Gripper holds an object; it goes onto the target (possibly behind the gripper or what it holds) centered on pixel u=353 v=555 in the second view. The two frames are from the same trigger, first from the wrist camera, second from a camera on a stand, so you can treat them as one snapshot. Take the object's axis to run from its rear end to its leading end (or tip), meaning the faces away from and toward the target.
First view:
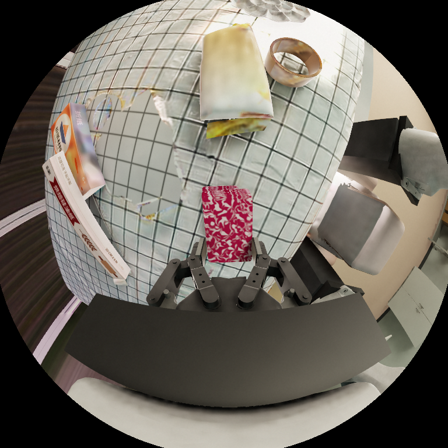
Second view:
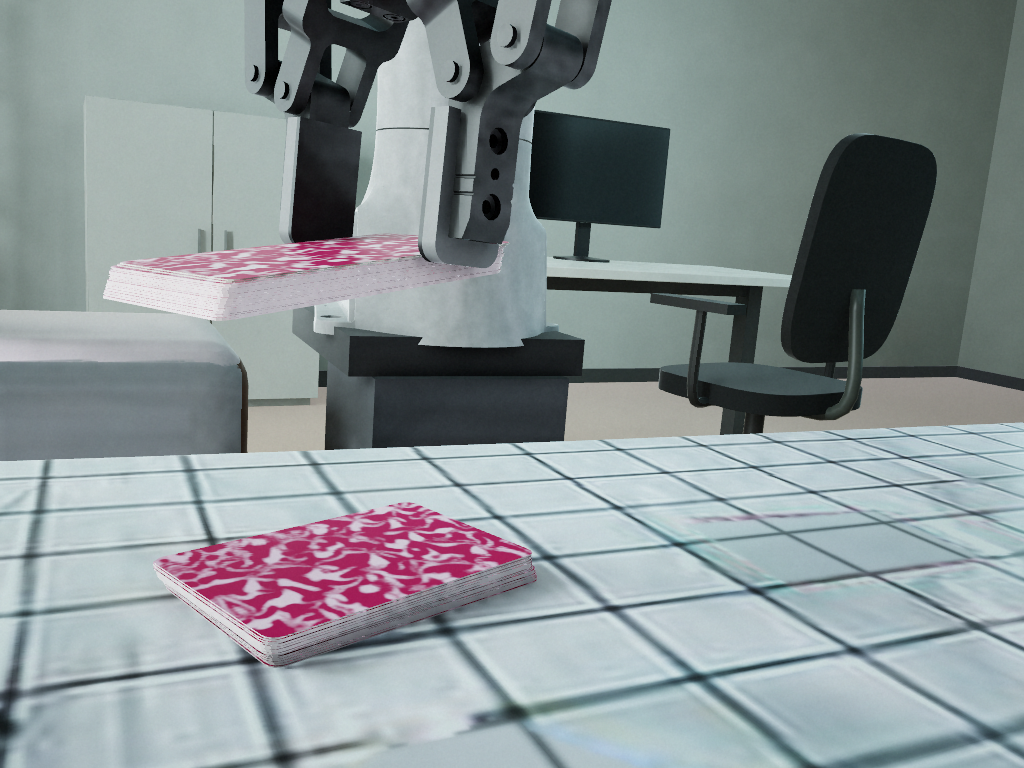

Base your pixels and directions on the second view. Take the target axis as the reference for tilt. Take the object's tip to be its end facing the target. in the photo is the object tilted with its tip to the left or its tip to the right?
right
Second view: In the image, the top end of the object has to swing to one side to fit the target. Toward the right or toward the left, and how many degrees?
Toward the right, 6°
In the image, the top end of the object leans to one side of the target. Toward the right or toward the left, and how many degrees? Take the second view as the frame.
Toward the left, 6°
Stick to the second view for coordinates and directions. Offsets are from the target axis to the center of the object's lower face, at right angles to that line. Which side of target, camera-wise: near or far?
Far.
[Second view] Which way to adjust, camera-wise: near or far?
Near.
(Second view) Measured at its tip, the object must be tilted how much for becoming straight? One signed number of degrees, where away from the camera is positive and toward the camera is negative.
-4°
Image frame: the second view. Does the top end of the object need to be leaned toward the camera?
No
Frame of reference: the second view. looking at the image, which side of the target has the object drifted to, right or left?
left
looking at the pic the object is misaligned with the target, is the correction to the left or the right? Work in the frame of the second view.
to the right
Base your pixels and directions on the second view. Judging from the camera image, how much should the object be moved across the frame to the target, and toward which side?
13 mm toward the right
